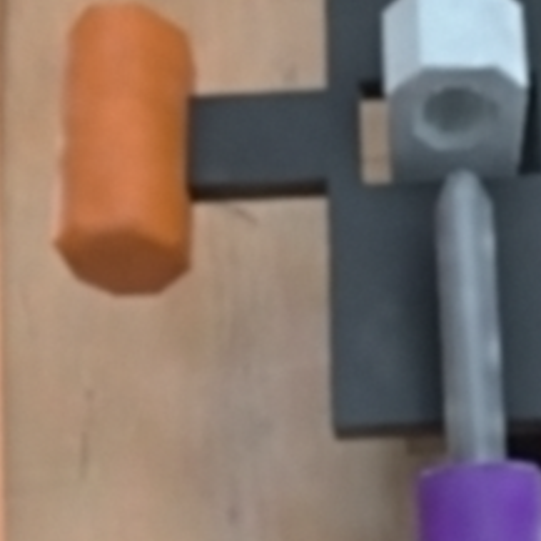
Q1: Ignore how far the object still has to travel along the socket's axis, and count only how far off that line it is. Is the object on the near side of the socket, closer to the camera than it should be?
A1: Yes

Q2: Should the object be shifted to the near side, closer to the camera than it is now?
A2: No

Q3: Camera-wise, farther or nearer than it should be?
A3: Nearer

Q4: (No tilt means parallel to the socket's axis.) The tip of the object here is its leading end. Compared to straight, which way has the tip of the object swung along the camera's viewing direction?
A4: Toward the camera

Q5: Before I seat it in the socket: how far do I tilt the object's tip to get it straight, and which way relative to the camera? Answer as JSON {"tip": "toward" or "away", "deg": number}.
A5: {"tip": "away", "deg": 11}

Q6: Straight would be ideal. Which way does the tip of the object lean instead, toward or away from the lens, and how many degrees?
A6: Toward the lens, 11°
